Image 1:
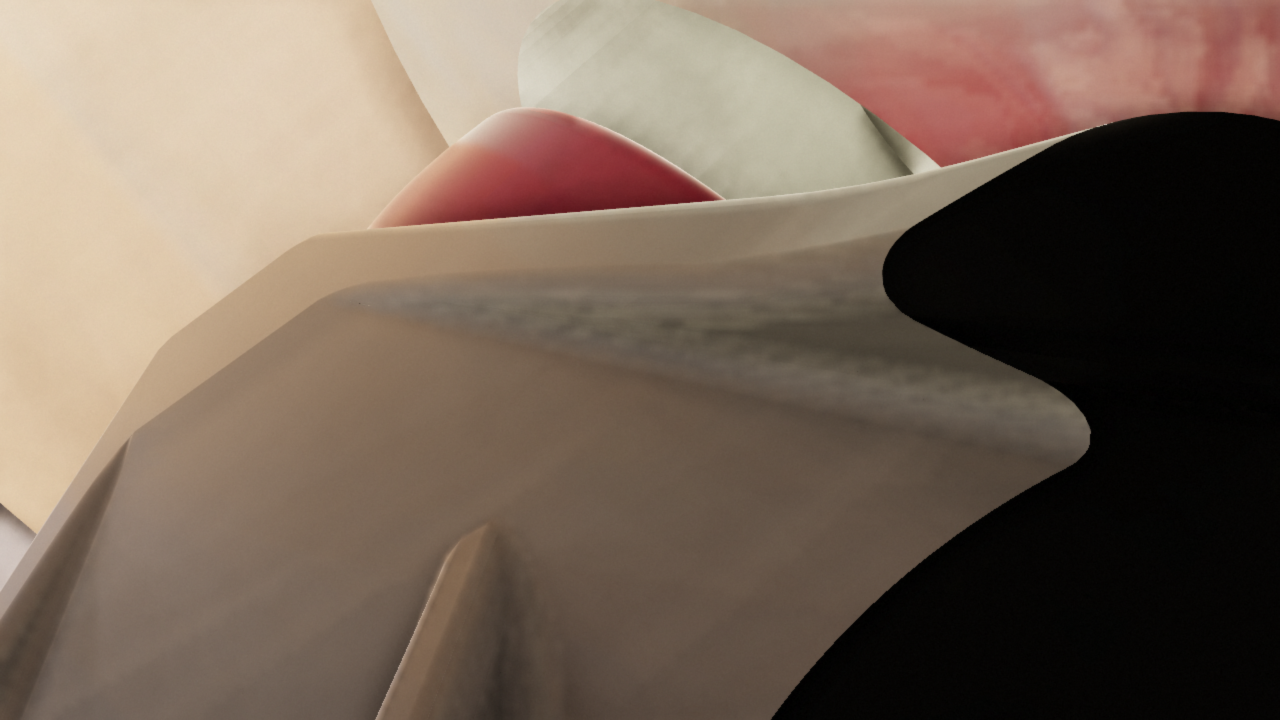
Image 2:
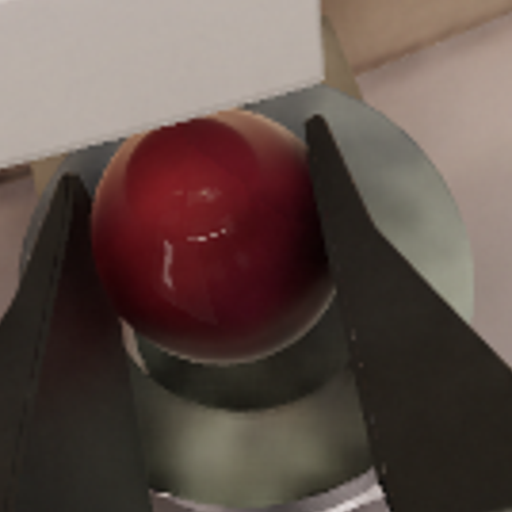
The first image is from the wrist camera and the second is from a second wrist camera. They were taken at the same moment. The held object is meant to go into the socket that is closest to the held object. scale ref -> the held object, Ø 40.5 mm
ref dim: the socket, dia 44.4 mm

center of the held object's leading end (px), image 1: (737, 361)
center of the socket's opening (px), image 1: (803, 350)
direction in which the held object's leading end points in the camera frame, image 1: [0.68, -0.70, 0.22]
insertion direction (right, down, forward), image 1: [0.69, -0.68, 0.23]
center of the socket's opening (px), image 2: (242, 279)
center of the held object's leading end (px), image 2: (224, 247)
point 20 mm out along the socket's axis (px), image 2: (231, 247)
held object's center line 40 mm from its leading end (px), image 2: (189, 173)
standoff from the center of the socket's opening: 1.4 mm
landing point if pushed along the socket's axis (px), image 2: (225, 250)
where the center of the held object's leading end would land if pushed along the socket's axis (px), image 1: (753, 345)
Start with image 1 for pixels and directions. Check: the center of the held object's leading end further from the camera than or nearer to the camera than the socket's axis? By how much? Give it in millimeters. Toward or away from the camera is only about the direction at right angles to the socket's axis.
further, 5.4 mm
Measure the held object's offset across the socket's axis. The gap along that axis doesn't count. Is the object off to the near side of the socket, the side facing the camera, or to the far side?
far
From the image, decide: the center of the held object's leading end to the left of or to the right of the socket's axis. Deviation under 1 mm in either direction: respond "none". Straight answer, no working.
left
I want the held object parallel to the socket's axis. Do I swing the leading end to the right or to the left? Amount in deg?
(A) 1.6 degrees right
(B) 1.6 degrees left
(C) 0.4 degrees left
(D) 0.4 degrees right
A
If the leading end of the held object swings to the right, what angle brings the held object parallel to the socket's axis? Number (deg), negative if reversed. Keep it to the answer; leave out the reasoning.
1.6
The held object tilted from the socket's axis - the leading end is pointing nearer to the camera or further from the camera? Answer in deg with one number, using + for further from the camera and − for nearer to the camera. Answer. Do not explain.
-0.8
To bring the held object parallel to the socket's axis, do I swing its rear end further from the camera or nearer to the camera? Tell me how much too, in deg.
nearer, 0.8 degrees
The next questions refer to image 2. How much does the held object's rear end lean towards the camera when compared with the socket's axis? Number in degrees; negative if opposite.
0.2
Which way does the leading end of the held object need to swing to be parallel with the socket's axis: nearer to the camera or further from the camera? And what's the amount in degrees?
nearer, 0.2 degrees
